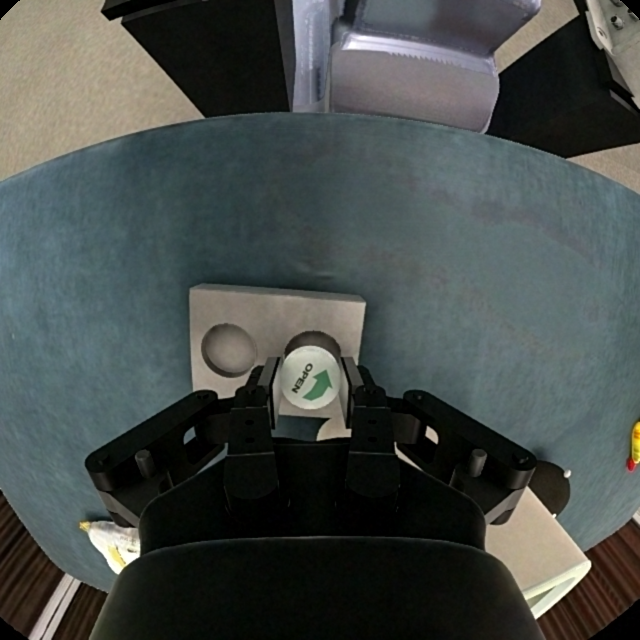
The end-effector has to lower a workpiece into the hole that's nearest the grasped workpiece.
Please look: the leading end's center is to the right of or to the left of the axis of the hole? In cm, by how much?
left, 0.17 cm

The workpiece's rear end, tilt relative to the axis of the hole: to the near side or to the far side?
near side

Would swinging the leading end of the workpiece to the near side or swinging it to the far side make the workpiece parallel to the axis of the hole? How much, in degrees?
near side, 13 degrees

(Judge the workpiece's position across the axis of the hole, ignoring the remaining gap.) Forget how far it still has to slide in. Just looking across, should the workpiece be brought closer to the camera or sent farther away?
closer

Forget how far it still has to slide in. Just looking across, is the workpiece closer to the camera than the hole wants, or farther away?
farther away
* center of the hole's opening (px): (312, 358)
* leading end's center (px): (310, 374)
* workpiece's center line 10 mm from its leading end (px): (310, 378)
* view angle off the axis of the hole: 21 degrees
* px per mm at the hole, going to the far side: 1.5
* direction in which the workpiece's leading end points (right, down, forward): [-0.04, -0.03, 1.00]
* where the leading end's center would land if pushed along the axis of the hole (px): (310, 362)
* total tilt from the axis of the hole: 13 degrees
